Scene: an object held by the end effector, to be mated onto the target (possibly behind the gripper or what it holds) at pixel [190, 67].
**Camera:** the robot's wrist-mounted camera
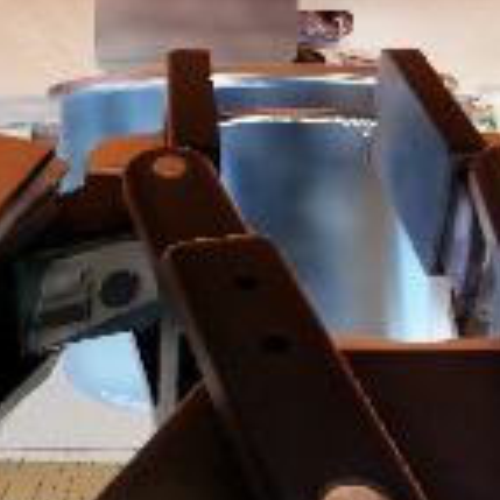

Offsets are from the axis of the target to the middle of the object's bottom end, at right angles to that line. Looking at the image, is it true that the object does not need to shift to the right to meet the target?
Yes
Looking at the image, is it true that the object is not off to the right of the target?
No
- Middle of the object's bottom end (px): (246, 87)
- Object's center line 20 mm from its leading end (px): (248, 170)
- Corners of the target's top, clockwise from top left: (92, 60), (298, 61), (276, 73), (95, 73)
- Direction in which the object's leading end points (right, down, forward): [-0.01, -0.99, 0.12]
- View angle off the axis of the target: 84 degrees
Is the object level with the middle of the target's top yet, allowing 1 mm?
No
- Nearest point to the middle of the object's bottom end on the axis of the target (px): (190, 88)
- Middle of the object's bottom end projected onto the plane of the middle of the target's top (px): (246, 65)
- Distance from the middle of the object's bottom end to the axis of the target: 13.8 mm
